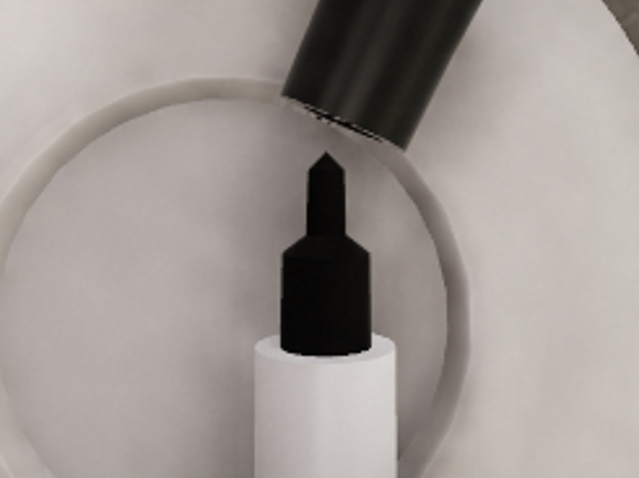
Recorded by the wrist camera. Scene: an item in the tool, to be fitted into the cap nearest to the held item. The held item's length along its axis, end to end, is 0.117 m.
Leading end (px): [326, 151]
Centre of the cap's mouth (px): [342, 123]
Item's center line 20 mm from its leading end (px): [325, 336]
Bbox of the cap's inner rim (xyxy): [301, 105, 383, 142]
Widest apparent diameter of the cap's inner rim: 90 px
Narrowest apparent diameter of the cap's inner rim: 5 px
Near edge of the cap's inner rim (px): [343, 121]
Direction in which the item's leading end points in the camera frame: [0.00, -1.00, 0.00]
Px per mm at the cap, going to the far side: 0.4
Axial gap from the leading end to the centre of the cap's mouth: 3.8 mm
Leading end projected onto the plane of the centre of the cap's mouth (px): [340, 119]
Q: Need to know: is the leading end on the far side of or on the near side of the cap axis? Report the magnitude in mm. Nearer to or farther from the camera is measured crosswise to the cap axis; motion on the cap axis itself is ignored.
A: Unclear from this view: somewhere between 27.0 mm to the near side and 1.0 mm to the near side. A closer look or another angle would help.
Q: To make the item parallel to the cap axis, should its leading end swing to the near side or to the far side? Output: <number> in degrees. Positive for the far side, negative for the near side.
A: 1
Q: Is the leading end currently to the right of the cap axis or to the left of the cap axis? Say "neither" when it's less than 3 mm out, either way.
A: neither
